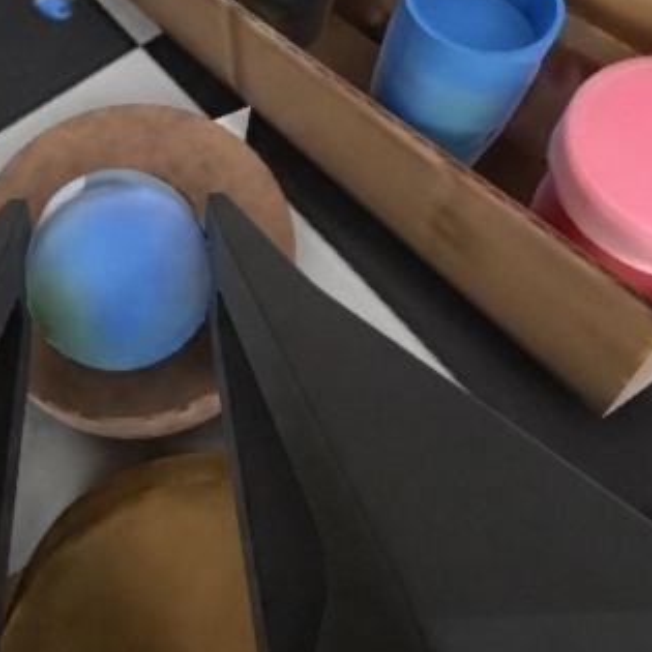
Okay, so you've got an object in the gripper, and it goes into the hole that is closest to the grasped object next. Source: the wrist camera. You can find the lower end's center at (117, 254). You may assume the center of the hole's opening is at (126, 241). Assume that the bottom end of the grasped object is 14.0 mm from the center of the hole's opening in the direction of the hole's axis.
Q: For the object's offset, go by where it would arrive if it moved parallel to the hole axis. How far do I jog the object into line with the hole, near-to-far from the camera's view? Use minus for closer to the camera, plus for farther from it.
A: +7.8 mm

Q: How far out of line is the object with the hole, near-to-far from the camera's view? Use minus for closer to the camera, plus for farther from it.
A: -7.8 mm

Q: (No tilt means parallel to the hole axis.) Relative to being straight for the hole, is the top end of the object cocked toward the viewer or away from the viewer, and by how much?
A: Toward the viewer, 40°
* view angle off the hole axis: 24 degrees
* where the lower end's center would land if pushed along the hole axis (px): (127, 284)
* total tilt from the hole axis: 40 degrees
